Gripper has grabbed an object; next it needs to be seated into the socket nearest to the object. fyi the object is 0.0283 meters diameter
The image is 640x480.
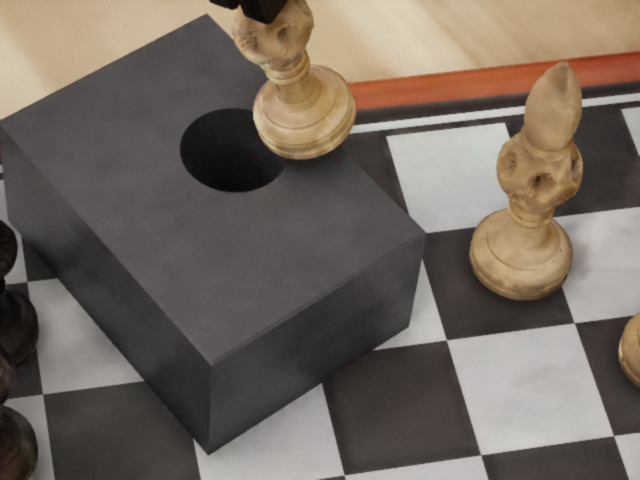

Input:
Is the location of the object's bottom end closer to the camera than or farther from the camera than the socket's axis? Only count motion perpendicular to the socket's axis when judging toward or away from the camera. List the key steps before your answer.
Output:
Bottom at (307, 118), socket at (234, 149)
Gap along the axis ≈ 8.9 mm
Pushed straight in, it lands at (305, 139)
Its miss has a component of 15.6 px farther from the camera
Scale that way ≈ 2.71 px/mm
Offset = 15.6 / 2.71 = 5.8 mm
Answer: Farther

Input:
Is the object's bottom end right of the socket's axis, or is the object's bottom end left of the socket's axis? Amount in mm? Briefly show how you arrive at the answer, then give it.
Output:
Bottom at (307, 118), socket at (234, 149)
Gap along the axis ≈ 8.9 mm
Pushed straight in, it lands at (305, 139)
Its miss has a component of 69.7 px right
Scale that way ≈ 3.53 px/mm
Offset = 69.7 / 3.53 = 19.7 mm
Answer: 19.7 mm right

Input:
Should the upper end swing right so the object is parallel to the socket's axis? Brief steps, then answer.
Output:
Bottom at (307, 118)
30 mm back along its center line: (283, 56)
If it were straight, that would be at (314, 46)
The difference has a component of 29.4 px left
At about 3.74 px/mm, that's 29.4 / 3.74 = 7.9 mm
Its upper end leans asin(7.9 / 30) = 15° that way, so its bottom points right
Answer: Yes

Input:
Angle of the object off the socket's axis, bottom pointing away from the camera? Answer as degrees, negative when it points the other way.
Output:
7
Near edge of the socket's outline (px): (230, 192)
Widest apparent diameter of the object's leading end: 100 px
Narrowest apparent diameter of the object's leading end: 81 px
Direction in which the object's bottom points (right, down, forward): [0.20, 0.50, 0.84]
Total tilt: 17°
